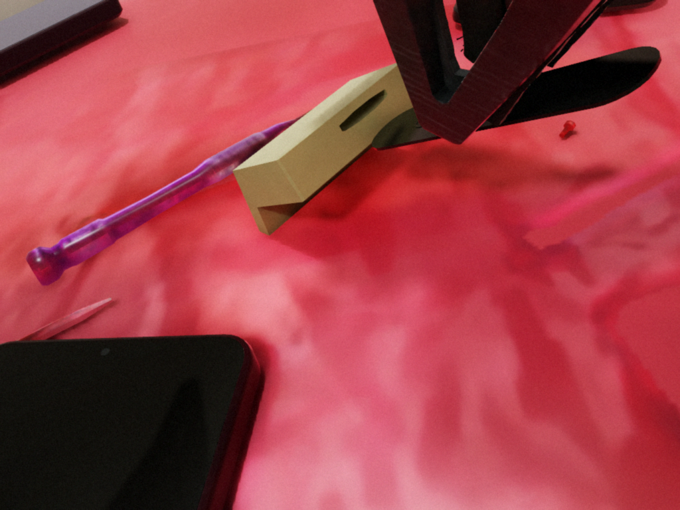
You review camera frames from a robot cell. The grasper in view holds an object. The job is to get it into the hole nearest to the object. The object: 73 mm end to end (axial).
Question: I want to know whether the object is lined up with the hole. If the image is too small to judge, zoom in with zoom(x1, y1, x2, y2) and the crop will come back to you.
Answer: zoom(300, 0, 600, 300)
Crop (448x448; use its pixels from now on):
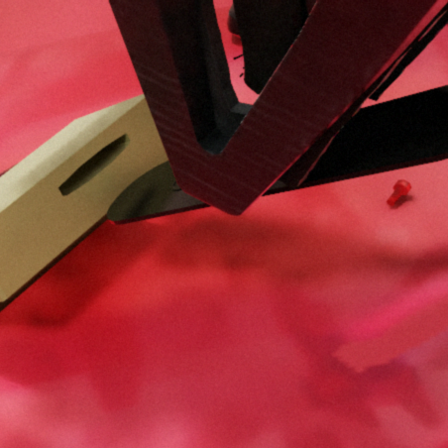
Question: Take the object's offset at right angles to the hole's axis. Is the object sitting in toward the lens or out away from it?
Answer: out
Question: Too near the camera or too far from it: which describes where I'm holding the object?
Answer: Too far from it.
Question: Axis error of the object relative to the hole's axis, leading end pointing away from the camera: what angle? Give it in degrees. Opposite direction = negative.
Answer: -1.1
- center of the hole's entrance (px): (95, 164)
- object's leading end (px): (120, 197)
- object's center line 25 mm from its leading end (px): (223, 173)
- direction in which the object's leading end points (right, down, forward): [-0.59, -0.01, 0.81]
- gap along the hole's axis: 2 mm
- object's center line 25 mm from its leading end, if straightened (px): (221, 173)
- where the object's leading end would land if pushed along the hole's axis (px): (112, 199)
